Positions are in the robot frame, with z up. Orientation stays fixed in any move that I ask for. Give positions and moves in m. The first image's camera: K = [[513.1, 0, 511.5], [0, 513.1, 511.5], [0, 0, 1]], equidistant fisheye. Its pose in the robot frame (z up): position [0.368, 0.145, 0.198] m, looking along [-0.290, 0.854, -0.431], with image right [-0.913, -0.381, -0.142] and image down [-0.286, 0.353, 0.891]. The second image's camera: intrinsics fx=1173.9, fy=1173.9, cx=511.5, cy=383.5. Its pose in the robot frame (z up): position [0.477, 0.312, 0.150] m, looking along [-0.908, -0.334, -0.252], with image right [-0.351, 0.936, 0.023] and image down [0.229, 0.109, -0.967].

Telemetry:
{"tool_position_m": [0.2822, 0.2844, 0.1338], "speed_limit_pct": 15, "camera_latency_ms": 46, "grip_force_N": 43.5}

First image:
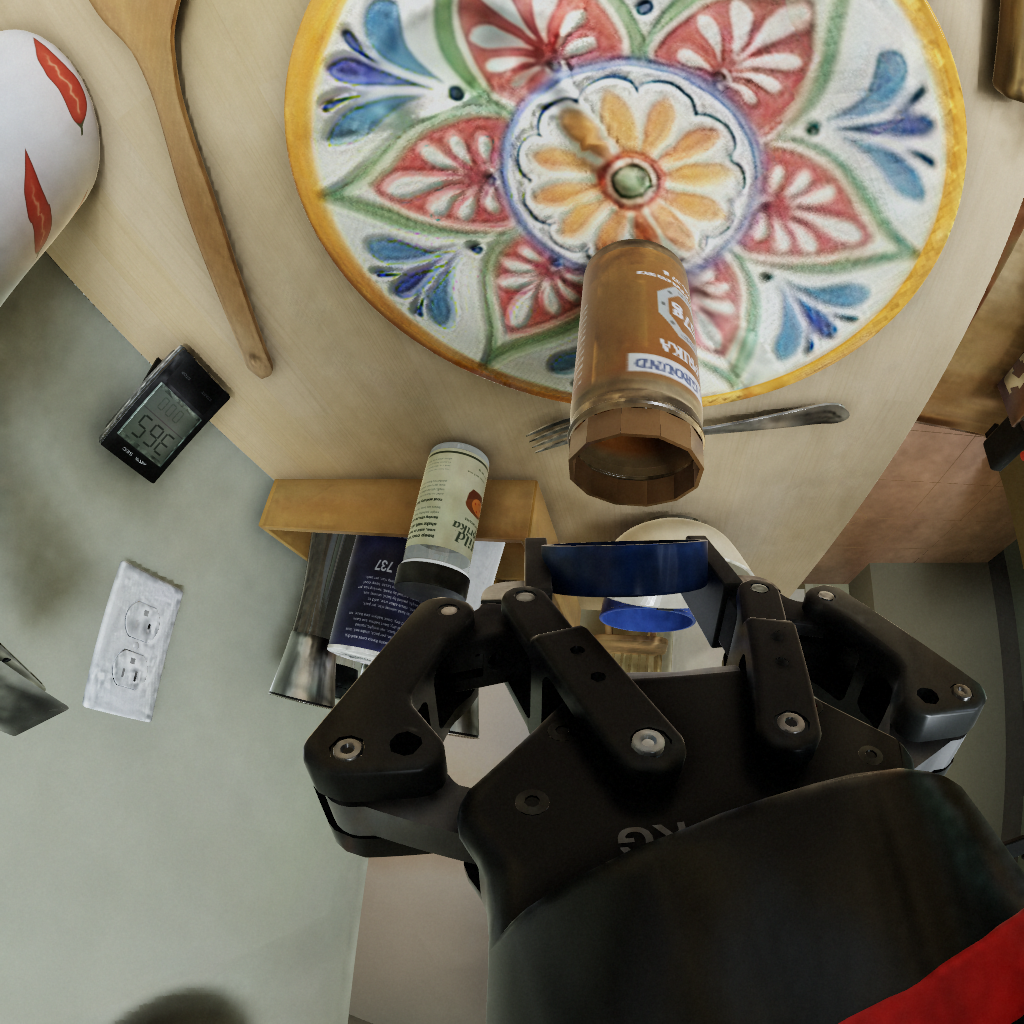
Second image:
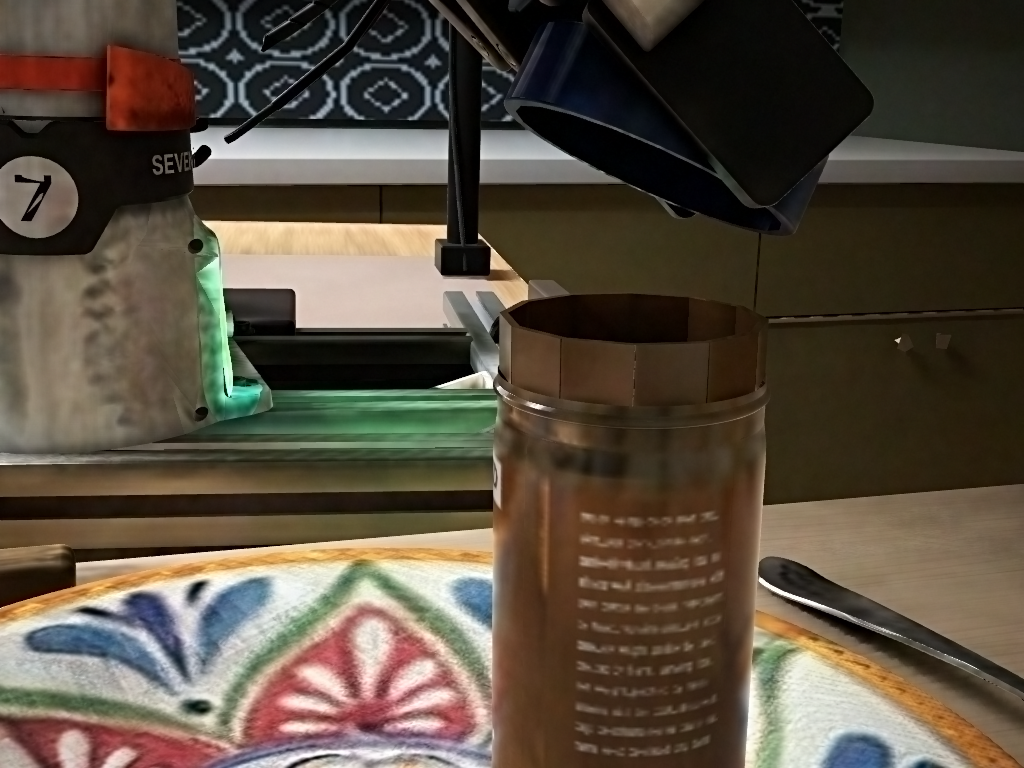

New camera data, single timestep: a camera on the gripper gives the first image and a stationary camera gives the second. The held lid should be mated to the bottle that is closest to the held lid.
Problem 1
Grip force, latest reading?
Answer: 43.5 N

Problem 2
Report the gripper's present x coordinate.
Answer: 0.2822 m
